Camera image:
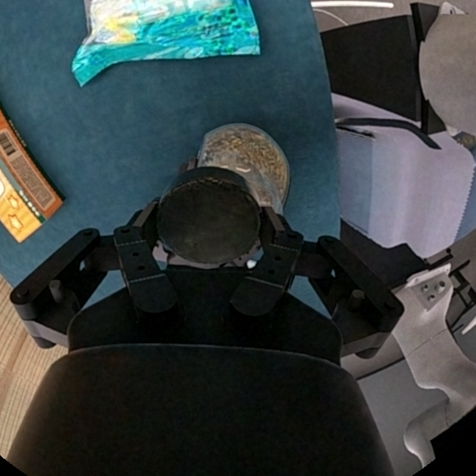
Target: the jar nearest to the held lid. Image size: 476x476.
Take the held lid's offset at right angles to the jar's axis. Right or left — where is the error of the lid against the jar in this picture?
Left
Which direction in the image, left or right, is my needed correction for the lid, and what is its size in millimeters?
Right, 20.0 mm
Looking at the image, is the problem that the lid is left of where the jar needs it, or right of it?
It's left of it.
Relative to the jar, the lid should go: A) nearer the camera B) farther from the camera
B
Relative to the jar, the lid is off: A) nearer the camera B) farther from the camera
A
